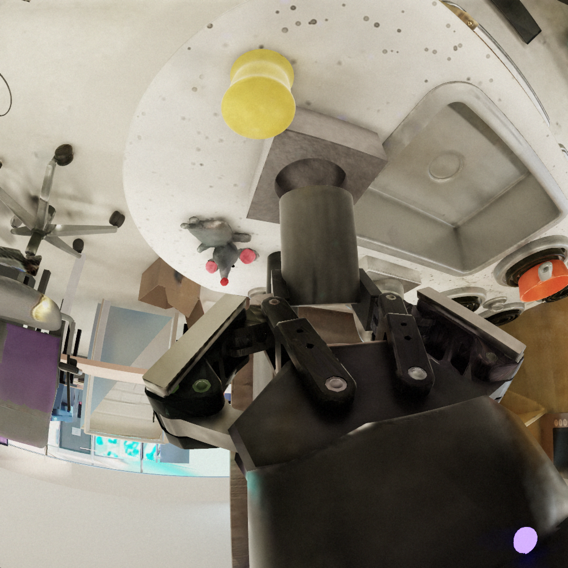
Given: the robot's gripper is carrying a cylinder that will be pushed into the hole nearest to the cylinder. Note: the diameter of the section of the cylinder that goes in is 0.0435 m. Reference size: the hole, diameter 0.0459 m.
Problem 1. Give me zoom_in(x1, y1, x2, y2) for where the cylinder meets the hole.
zoom_in(190, 120, 420, 350)
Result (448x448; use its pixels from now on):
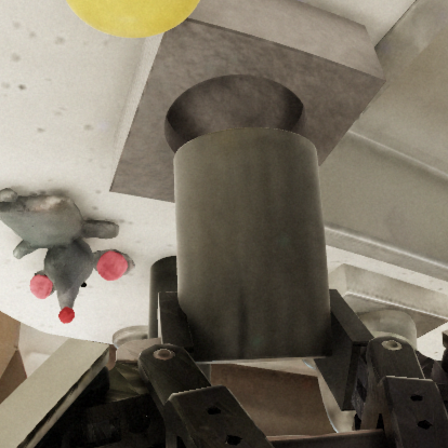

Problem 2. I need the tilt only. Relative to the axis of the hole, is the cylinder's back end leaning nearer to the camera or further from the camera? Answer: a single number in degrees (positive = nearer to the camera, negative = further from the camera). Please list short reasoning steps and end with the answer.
If it were straight, the cylinder would be seen about 48° from end-on
It's seen about 68° from end-on
Its back end leans 68 - 48 = 20° further from the camera, so its leading end points nearer to the camera
Final answer: -20

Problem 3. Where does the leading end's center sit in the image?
(245, 156)

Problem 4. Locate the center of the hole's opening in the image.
(236, 129)

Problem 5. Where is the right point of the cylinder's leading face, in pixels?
(316, 152)

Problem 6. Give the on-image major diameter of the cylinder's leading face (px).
143 px

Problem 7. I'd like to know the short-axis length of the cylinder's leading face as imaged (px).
54 px

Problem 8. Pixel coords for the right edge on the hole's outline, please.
(308, 124)

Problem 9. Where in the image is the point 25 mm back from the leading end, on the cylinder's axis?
(250, 235)

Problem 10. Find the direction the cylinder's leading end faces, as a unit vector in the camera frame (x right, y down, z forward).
[-0.04, -0.99, 0.10]

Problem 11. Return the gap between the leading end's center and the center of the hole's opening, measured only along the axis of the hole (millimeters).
12.1 mm

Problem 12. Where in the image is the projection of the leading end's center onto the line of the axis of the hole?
(239, 157)

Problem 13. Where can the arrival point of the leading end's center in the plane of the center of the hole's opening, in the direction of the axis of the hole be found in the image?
(242, 128)

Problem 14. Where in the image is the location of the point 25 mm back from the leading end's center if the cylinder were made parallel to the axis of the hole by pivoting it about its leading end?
(251, 222)
